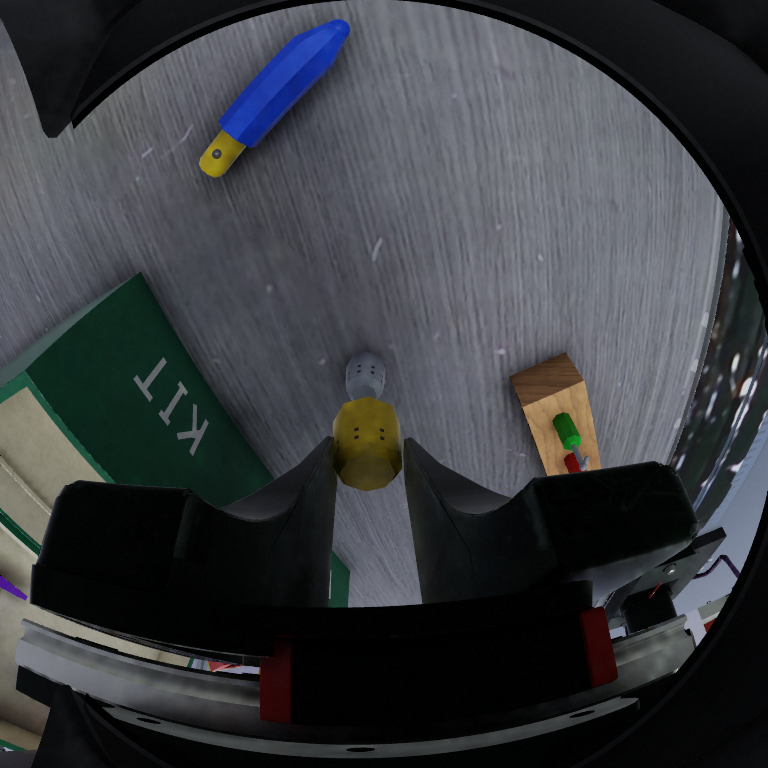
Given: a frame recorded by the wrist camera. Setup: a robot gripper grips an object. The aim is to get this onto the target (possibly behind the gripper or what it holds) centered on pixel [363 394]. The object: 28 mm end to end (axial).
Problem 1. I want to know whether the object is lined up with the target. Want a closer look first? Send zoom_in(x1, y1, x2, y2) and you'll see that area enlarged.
zoom_in(310, 350, 460, 500)
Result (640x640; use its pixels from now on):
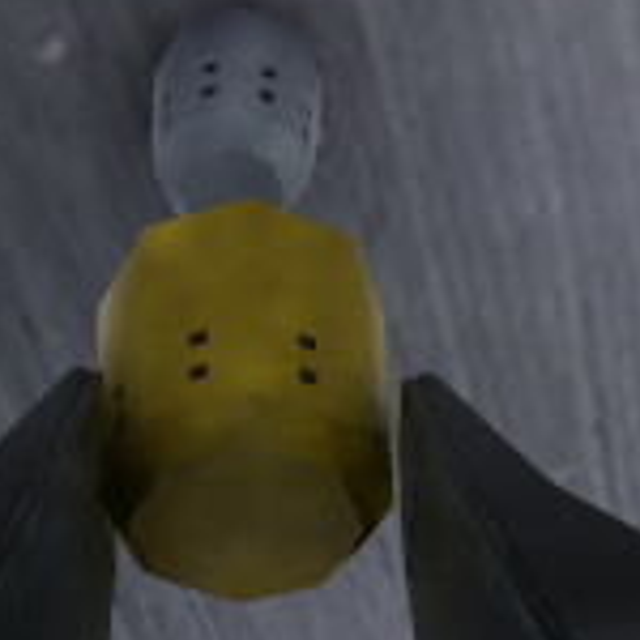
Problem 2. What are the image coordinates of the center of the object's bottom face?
[241, 311]
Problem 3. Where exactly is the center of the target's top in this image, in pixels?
[230, 191]
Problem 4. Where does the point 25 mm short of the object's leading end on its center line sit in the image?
[246, 501]
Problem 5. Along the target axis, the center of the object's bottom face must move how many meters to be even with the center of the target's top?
0.0184 m
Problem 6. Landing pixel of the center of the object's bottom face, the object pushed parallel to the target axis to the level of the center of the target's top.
[248, 192]
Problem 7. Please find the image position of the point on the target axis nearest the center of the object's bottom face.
[221, 309]
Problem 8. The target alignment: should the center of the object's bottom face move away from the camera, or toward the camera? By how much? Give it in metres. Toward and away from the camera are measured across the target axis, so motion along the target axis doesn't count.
0.0000 m
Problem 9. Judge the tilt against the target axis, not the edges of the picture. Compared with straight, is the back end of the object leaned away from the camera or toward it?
Toward the camera
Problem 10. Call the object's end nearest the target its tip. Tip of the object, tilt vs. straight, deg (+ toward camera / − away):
-2°
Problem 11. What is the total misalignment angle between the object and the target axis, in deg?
4°
